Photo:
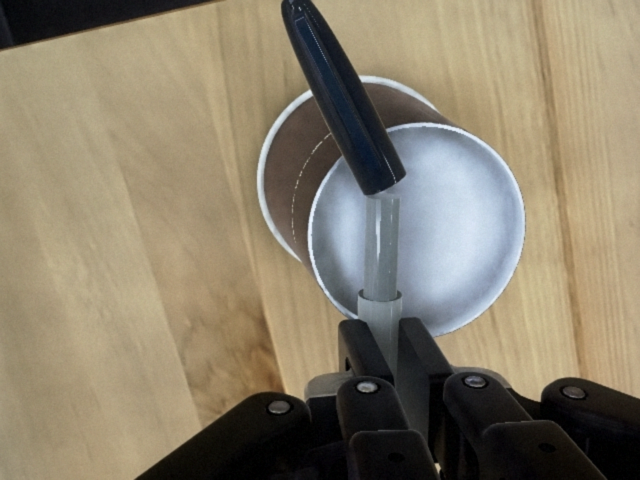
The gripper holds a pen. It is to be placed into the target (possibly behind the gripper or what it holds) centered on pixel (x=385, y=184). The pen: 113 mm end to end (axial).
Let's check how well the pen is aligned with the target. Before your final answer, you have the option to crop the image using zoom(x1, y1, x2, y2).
zoom(300, 130, 480, 310)
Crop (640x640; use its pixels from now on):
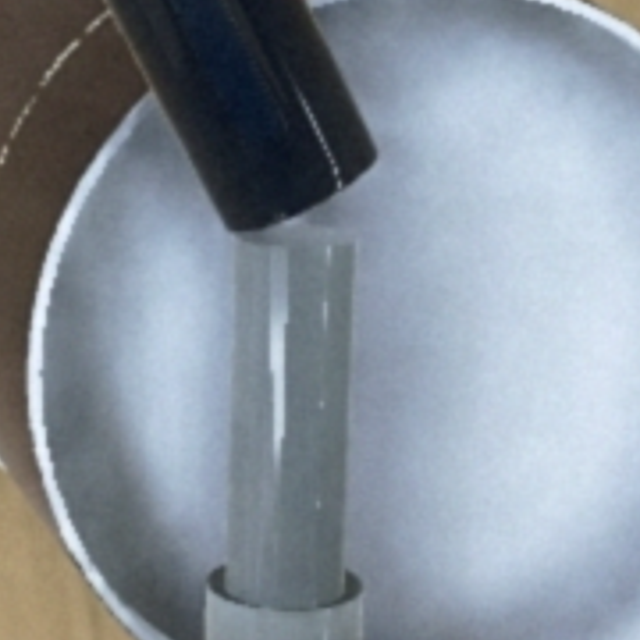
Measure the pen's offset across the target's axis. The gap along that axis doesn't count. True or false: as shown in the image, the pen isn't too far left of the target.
False
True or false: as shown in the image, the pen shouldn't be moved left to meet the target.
True
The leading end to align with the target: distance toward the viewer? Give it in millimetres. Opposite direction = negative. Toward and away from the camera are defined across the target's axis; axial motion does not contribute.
0.1
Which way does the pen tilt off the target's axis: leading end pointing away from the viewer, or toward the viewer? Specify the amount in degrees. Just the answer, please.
away, 2°
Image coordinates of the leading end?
(295, 235)
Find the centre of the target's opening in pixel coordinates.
(302, 192)
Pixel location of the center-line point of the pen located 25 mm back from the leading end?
(285, 562)
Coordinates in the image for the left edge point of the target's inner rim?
(238, 225)
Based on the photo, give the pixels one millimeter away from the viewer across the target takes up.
3.0
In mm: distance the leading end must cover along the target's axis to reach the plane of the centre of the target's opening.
2.6 mm
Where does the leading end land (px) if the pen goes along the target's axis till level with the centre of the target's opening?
(279, 204)
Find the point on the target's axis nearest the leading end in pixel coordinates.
(318, 224)
